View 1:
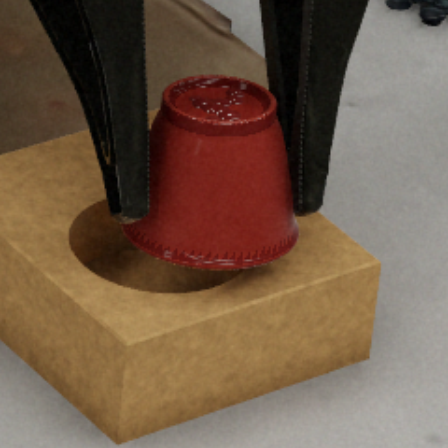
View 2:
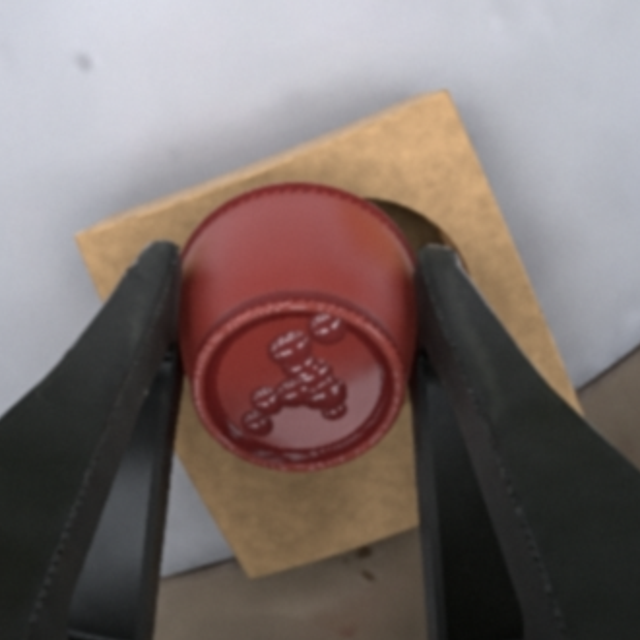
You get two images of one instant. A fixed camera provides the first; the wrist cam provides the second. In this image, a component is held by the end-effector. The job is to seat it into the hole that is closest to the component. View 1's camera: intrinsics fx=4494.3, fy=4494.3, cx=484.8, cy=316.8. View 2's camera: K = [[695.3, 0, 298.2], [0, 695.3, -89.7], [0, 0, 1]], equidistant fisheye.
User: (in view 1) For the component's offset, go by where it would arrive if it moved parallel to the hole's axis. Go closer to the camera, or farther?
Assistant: Farther.
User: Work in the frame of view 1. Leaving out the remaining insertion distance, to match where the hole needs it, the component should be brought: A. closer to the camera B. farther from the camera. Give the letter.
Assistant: B
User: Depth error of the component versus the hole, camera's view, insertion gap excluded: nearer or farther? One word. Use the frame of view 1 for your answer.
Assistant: nearer
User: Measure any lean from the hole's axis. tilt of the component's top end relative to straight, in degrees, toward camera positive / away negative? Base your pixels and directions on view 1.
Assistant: -6.4°
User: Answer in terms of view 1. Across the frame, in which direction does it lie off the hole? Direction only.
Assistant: right
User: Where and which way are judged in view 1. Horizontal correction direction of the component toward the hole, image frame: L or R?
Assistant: L
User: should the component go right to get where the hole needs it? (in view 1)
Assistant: no
